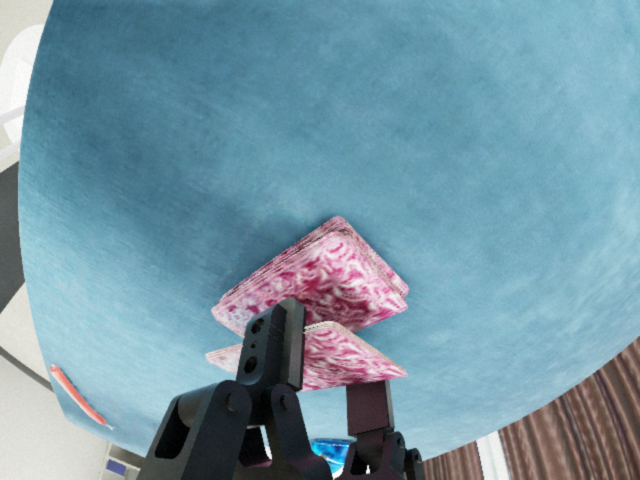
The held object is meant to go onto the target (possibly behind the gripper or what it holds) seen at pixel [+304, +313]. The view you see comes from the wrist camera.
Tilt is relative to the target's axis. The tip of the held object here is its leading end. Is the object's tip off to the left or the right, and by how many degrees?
The right, 5.9°

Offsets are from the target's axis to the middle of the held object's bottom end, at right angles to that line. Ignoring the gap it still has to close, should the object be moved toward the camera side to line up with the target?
Yes

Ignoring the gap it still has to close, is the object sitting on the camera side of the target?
No

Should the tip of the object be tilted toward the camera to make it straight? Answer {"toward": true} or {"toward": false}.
{"toward": false}
